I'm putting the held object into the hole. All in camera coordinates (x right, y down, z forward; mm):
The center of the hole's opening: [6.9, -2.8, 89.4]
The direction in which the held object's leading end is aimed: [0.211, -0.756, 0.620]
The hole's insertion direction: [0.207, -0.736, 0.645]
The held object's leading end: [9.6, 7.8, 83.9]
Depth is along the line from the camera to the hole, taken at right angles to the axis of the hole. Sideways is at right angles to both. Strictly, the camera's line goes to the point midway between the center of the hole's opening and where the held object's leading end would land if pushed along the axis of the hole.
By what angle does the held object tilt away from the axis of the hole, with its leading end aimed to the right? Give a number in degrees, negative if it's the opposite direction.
0

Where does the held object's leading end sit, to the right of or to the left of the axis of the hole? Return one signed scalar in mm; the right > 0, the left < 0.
5.2

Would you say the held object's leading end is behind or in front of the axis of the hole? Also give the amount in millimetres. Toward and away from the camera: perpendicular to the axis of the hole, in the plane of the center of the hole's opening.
2.6 mm behind

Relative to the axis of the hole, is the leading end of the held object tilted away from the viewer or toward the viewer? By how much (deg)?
2 deg toward
